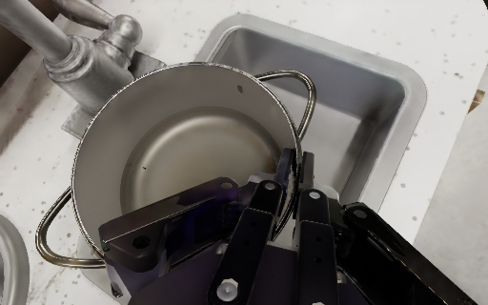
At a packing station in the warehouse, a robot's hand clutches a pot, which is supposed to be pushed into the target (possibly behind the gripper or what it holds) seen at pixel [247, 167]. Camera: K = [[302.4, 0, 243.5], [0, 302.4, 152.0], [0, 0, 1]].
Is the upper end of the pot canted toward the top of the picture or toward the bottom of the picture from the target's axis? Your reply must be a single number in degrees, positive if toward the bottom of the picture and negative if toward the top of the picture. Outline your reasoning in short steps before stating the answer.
Leading end at [206, 186]
50 mm back along its center line: [188, 165]
If it were straight, that would be at [182, 169]
The difference has a component of 3.1 px toward the top of the picture
At about 1.65 px/mm, that's 3.1 / 1.65 = 1.9 mm
Its upper end leans asin(1.9 / 50) = 2° that way, so its leading end points toward the bottom of the picture
Final answer: -2
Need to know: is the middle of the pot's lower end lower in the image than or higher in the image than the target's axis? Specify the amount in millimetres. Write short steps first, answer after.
Leading end at [206, 186], target at [247, 167]
Gap along the axis ≈ 4.4 mm
Pushed straight in, it lands at [208, 188]
Its miss has a component of 19.1 px toward the bottom of the picture
Scale that way ≈ 1.29 px/mm
Offset = 19.1 / 1.29 = 14.8 mm
Final answer: lower, 14.8 mm
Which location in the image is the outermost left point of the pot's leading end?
[138, 188]
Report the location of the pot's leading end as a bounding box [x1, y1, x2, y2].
[138, 123, 277, 261]
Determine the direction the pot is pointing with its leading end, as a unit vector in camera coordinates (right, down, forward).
[0.10, 0.35, 0.93]
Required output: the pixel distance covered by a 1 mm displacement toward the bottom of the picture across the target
1.3
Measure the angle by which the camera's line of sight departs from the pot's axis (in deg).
19 degrees
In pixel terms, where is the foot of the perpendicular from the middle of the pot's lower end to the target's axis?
[246, 165]
